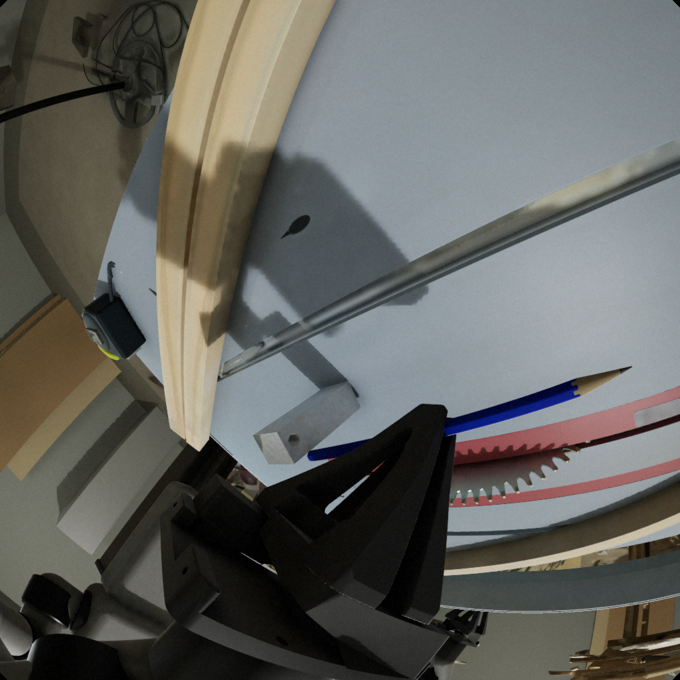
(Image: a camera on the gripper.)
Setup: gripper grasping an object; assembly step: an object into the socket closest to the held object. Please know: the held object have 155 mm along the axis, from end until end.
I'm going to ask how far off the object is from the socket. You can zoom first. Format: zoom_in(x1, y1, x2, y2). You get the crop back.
zoom_in(250, 420, 350, 520)
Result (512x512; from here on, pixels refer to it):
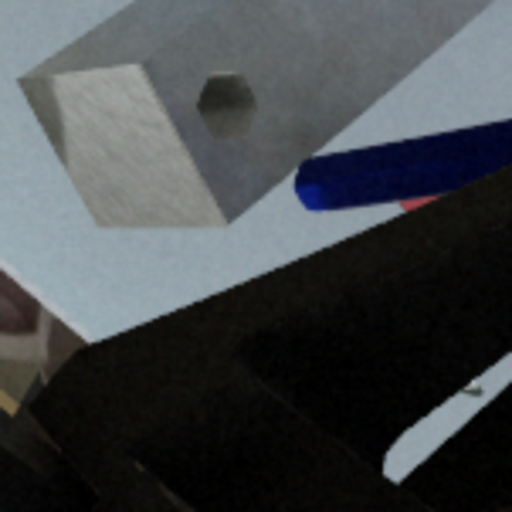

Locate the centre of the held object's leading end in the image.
[309, 186]

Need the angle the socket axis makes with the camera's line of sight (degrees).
37°

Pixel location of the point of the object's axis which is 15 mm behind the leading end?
[401, 171]

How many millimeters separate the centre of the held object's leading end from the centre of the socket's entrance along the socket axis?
7.4 mm

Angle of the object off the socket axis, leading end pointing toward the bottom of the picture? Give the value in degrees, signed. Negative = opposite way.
4

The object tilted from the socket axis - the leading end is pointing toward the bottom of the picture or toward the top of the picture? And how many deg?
Down, 4°

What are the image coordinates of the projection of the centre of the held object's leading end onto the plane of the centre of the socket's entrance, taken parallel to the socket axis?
[266, 188]

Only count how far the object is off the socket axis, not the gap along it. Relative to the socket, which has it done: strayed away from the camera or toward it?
away

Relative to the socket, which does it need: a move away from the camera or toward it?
toward

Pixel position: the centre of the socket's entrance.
[227, 105]

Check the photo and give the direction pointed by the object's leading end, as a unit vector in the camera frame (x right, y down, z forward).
[-0.68, 0.36, 0.64]

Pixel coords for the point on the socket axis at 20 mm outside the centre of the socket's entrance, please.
[347, 92]

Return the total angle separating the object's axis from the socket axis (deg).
4°

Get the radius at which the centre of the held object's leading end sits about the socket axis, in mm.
10.5 mm
